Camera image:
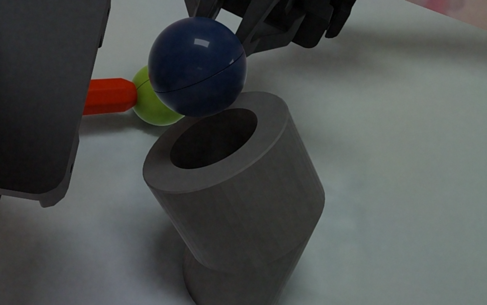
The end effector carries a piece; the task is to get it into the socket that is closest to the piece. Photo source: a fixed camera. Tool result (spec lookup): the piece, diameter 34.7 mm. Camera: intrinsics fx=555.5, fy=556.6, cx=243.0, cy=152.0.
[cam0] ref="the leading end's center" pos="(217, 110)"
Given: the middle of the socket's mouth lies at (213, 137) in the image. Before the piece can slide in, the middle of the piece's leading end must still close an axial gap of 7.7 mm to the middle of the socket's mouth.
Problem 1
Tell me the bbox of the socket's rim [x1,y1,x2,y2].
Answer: [170, 108, 257, 169]
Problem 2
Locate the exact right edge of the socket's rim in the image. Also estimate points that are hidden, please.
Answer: (255, 114)
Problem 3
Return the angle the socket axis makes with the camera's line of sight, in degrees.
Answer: 62.3°
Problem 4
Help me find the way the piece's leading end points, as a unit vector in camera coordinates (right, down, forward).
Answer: [0.37, 0.83, 0.41]
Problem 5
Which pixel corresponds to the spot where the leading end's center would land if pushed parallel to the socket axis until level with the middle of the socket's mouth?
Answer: (226, 127)
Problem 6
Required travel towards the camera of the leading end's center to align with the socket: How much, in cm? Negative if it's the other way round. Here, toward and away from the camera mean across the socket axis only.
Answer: 0.22
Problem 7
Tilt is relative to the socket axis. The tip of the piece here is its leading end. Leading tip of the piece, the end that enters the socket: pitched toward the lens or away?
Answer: Toward the lens
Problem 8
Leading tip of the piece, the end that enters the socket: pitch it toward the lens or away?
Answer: Away
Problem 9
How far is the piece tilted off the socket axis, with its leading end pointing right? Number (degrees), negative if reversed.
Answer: -3.0
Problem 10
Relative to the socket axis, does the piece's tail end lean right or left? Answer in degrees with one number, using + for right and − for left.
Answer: 3.0
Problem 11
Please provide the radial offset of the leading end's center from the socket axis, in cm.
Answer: 0.63 cm
